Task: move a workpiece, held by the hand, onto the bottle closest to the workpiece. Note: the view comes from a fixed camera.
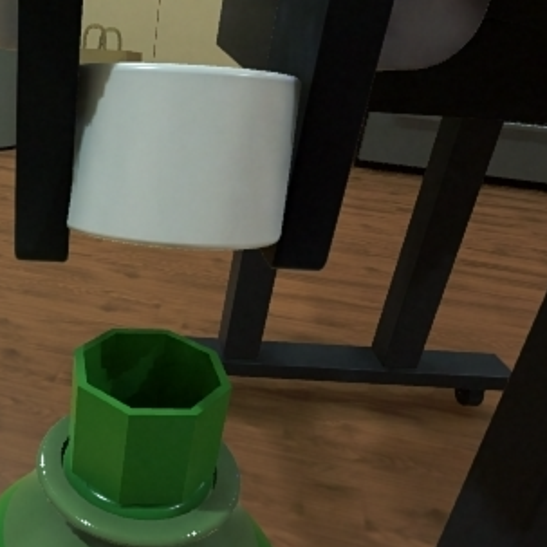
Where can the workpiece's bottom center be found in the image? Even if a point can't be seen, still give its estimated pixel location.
(167,229)

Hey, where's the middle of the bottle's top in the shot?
(150,367)

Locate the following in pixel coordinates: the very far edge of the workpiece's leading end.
(170,215)

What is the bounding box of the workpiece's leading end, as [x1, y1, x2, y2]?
[59, 213, 279, 251]

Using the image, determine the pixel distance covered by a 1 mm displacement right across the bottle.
6.6

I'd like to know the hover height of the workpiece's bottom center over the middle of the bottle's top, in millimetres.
23

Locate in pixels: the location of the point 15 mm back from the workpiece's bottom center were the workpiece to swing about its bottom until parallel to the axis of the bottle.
(181,120)

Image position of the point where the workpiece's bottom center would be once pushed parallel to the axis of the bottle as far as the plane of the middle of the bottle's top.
(150,366)

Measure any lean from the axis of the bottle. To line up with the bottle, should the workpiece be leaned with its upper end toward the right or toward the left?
Its upper end should be leaned toward the right.

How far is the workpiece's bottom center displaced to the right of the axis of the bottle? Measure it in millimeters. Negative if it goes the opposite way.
0

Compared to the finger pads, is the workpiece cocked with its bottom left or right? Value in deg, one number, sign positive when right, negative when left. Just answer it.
0

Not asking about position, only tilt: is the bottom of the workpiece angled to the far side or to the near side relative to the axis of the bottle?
Near side

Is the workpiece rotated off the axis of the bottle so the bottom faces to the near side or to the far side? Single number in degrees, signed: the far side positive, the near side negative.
-13
